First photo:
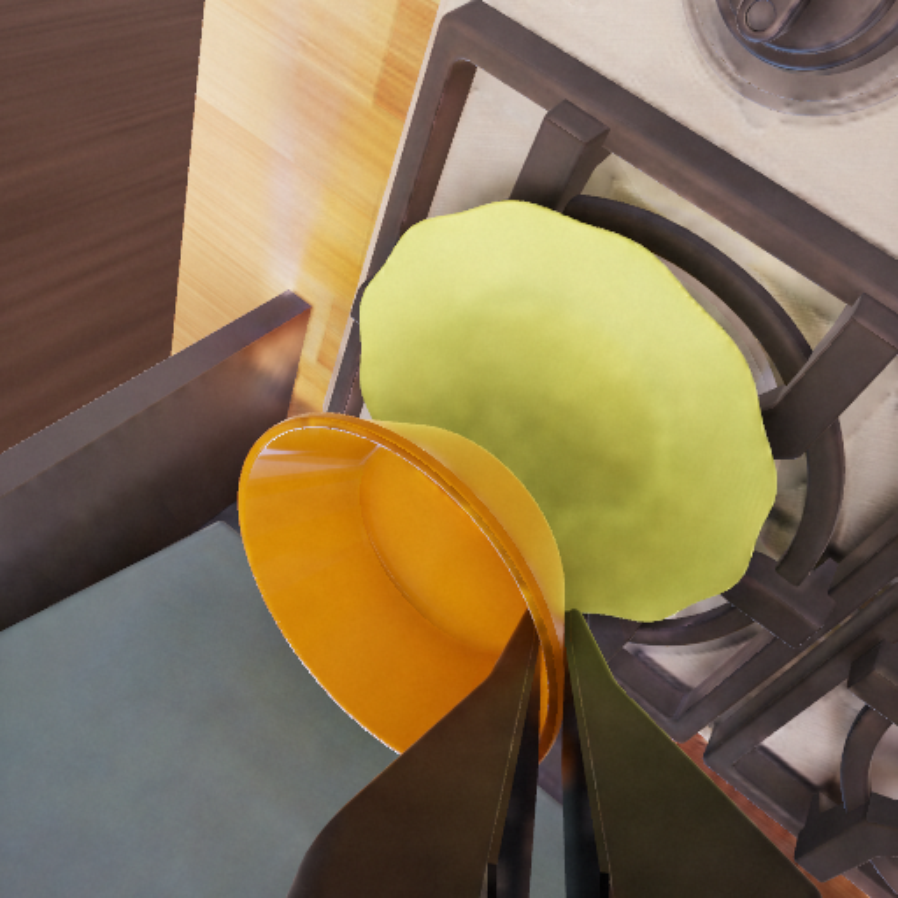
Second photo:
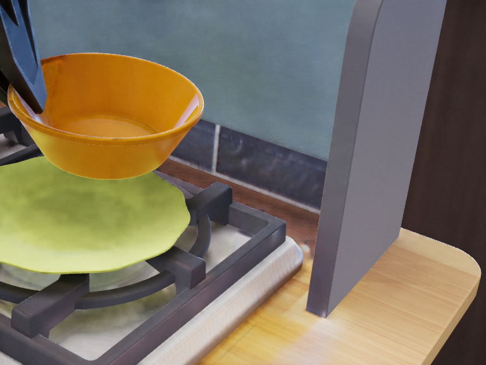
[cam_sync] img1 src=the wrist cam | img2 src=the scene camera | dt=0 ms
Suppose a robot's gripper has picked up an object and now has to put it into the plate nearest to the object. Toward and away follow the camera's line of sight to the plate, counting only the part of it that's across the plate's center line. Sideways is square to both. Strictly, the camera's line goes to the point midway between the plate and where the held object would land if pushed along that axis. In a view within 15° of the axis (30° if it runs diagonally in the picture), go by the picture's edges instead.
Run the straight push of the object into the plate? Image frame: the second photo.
Not yet. Tilt the object's back end 2 degrees left and 3 degrees away from the camera, pivoting on its leading end. Move the object 10.2 mm left and 12.6 mm towards the camera. Then guide it straight in.
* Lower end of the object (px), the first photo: [459, 538]
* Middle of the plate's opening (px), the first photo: [532, 440]
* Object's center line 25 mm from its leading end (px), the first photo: [383, 604]
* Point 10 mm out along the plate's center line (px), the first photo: [508, 463]
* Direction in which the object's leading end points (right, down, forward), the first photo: [0.60, -0.44, 0.67]
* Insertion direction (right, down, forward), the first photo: [0.55, -0.49, 0.67]
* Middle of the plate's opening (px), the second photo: [81, 206]
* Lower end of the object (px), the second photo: [105, 149]
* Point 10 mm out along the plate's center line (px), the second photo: [80, 185]
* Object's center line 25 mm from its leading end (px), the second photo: [107, 95]
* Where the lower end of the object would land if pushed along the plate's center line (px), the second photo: [105, 191]
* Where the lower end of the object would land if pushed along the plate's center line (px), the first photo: [509, 488]
